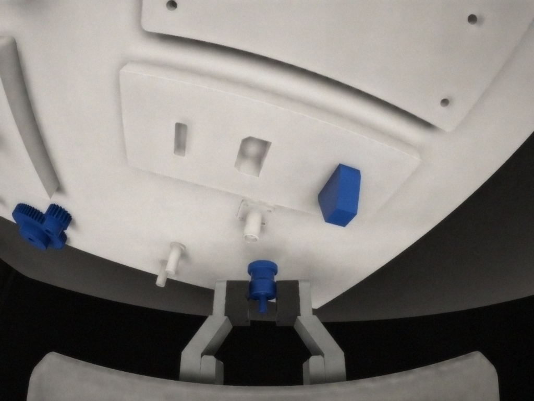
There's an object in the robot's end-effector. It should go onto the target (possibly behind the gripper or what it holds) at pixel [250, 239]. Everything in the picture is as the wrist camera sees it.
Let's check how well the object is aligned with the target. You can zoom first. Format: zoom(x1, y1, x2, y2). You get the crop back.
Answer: zoom(200, 220, 320, 340)
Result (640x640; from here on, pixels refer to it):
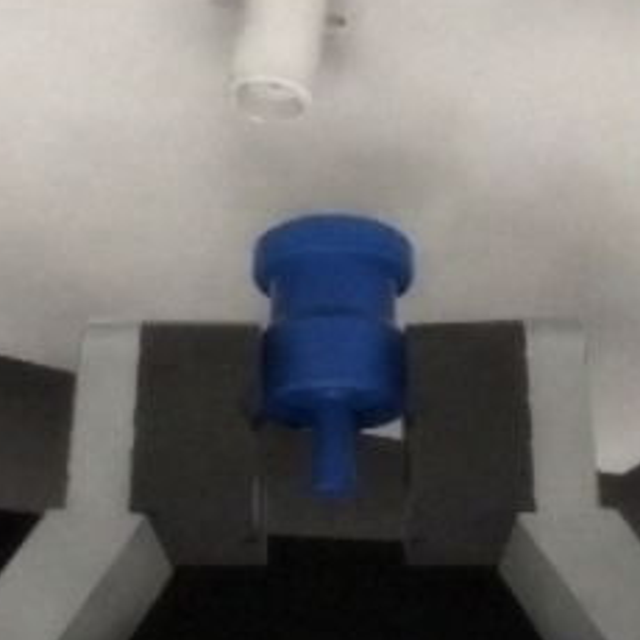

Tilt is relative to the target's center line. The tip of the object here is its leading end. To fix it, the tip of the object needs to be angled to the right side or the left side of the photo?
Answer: It needs to be angled to the right side.

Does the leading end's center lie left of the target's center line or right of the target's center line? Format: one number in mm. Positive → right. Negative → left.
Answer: 7.6

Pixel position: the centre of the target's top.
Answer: [269, 103]

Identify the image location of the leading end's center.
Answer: [333, 247]

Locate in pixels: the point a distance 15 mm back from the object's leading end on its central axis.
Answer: [332, 407]

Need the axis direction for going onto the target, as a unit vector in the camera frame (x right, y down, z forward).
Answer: [0.11, -0.77, 0.62]

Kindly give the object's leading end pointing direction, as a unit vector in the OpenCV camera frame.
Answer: [0.00, -0.78, 0.62]

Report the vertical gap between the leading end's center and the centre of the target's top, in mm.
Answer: 14.1

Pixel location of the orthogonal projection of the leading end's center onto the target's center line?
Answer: [247, 238]

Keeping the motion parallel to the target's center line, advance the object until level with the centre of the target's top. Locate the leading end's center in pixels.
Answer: [350, 111]
